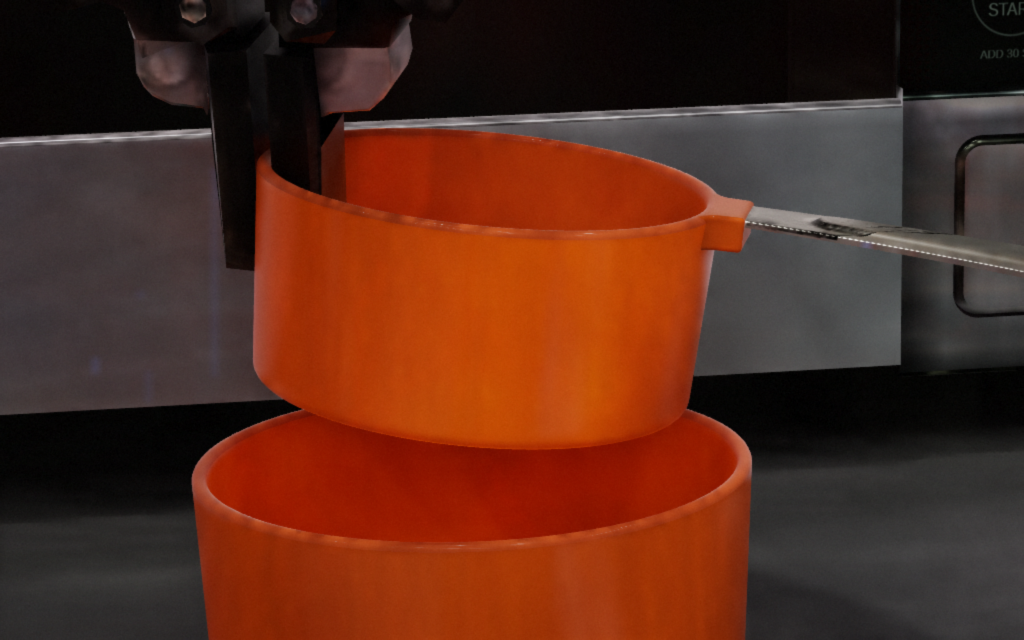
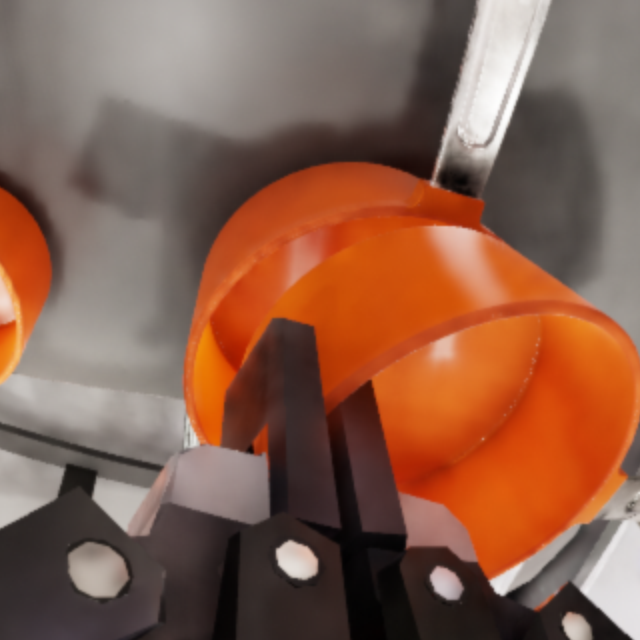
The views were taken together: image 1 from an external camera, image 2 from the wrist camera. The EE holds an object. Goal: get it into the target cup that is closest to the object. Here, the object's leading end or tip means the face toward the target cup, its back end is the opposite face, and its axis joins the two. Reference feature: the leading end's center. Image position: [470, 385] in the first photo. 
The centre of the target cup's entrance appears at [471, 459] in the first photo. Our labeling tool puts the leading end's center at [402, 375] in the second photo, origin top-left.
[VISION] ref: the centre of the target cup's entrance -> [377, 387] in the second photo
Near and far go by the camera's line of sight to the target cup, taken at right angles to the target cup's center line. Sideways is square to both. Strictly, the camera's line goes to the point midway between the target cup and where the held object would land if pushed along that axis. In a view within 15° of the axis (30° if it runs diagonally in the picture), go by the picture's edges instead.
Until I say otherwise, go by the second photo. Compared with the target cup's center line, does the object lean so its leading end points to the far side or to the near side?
near side
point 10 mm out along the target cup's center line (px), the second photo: [387, 413]
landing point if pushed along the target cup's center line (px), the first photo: [472, 441]
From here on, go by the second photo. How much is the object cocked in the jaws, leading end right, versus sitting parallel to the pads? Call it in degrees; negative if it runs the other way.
-5
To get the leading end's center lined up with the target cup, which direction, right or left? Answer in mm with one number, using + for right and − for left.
-6
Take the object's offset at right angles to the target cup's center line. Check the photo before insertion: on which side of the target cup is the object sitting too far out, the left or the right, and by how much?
The right, 6 mm
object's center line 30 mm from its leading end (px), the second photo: [462, 471]
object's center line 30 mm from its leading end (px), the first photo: [487, 203]
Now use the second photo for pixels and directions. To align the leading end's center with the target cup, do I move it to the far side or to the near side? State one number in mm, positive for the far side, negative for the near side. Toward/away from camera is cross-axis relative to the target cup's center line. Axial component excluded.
8
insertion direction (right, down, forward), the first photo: [0.03, 0.97, 0.24]
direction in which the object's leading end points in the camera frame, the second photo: [-0.27, -0.32, 0.91]
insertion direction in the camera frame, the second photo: [-0.16, -0.28, 0.95]
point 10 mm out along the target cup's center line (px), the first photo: [469, 398]
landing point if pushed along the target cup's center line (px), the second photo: [392, 352]
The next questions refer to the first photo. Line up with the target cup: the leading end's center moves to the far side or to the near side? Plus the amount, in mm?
near side, 10 mm
